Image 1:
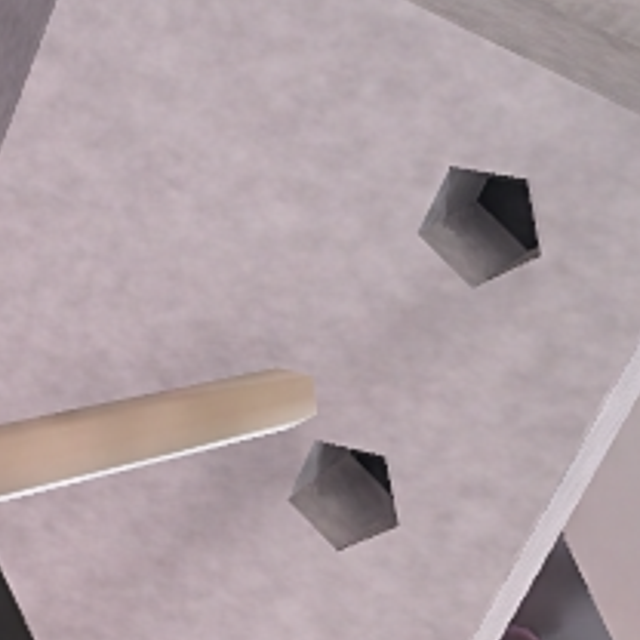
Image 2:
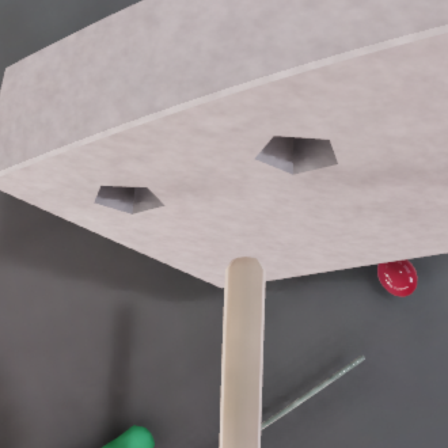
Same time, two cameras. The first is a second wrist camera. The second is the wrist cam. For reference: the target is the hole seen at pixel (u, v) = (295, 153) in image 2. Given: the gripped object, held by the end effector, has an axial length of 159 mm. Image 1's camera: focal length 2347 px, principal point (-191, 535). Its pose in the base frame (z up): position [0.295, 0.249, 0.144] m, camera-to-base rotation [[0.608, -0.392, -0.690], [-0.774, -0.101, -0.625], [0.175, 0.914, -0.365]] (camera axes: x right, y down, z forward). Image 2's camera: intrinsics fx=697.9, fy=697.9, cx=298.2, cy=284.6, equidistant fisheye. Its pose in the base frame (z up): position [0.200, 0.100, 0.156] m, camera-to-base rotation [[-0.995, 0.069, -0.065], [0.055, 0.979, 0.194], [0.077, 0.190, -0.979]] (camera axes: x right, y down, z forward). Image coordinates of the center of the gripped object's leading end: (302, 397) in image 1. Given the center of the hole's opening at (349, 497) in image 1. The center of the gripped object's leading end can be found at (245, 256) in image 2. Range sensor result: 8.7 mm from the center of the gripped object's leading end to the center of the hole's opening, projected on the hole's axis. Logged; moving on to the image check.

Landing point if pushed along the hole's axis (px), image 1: (344, 369)
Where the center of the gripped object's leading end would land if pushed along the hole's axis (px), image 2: (247, 187)
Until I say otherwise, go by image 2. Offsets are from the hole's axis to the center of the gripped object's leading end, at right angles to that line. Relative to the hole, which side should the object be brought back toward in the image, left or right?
Right
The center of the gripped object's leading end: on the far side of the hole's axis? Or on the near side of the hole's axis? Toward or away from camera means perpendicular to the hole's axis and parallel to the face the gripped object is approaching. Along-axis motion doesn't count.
Far side
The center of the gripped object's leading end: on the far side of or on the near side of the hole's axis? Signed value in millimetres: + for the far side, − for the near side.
9.0
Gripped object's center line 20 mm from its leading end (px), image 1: (170, 428)
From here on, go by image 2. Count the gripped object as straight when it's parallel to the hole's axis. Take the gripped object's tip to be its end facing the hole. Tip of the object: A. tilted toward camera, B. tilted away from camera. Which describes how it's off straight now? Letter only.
A
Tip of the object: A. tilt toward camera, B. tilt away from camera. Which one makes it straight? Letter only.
B
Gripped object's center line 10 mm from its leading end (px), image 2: (242, 343)
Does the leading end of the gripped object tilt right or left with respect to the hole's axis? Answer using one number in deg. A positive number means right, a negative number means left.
1
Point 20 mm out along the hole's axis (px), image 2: (293, 337)
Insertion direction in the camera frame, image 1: [0.55, -0.30, 0.78]
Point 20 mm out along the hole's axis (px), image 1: (248, 576)
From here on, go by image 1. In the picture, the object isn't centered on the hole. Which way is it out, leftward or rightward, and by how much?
Leftward, 1.3 mm
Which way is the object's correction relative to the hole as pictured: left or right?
Right
